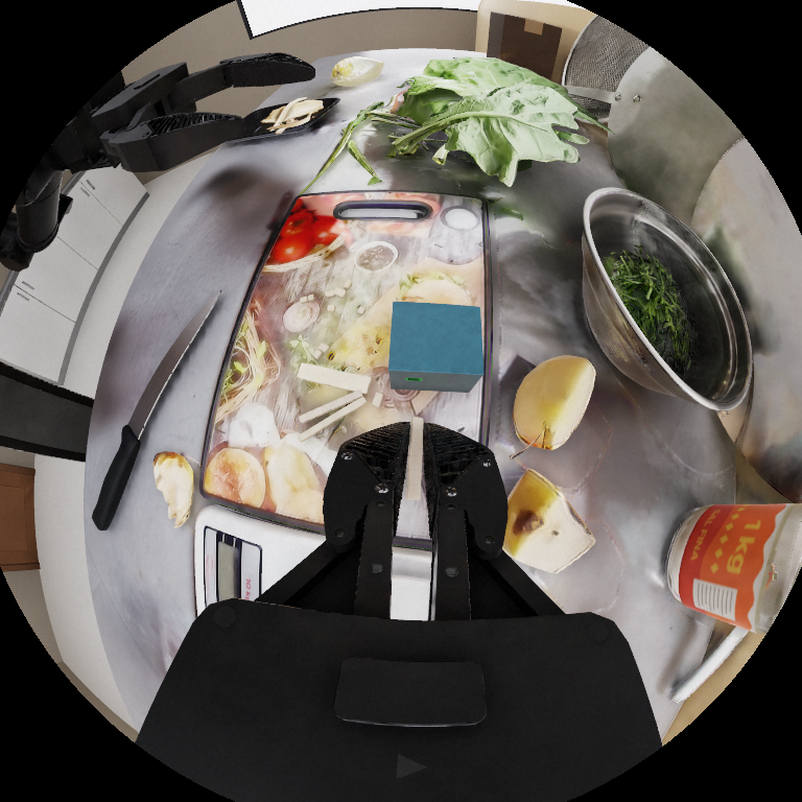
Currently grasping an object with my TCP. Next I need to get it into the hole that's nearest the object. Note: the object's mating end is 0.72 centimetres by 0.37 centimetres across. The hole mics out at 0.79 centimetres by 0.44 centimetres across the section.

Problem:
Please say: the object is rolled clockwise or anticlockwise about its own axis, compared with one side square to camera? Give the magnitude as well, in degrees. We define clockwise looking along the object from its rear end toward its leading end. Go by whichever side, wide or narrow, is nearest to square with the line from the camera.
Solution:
Can't tell exactly from this view: probably between 56° clockwise and 18° clockwise. A closer look or another angle would help.

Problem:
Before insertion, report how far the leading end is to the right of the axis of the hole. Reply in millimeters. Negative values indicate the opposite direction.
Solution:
2.8

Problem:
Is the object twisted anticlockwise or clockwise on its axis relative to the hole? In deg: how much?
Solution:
Hard to tell from this view: somewhere between 29° clockwise and 9° anticlockwise. A closer look or another angle would help.

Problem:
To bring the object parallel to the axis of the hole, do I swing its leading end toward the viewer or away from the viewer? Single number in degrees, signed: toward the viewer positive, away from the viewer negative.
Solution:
1

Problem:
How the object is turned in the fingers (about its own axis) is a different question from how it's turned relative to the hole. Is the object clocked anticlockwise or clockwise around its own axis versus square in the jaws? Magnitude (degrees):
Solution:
Can't tell exactly from this view: somewhere between 44° clockwise and 6° clockwise. I'd look again from closer, or from another side.

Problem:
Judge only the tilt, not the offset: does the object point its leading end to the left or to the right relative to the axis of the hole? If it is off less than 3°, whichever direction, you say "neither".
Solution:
neither

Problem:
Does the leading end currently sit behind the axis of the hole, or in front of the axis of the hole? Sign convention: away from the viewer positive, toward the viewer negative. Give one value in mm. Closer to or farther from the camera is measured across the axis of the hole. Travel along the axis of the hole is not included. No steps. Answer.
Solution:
-0.4

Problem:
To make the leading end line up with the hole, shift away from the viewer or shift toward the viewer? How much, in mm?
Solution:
Away, 0.4 mm
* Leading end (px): (417, 417)
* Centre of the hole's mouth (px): (413, 379)
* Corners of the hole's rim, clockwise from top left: (407, 378), (420, 378), (420, 380), (407, 380)
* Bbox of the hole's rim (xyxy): [407, 378, 420, 380]
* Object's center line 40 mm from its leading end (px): (413, 489)
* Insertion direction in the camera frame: [0.05, -0.97, 0.24]
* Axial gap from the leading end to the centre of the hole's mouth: 22.5 mm
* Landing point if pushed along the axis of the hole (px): (418, 379)
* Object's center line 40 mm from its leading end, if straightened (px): (414, 489)
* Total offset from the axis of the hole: 2.8 mm
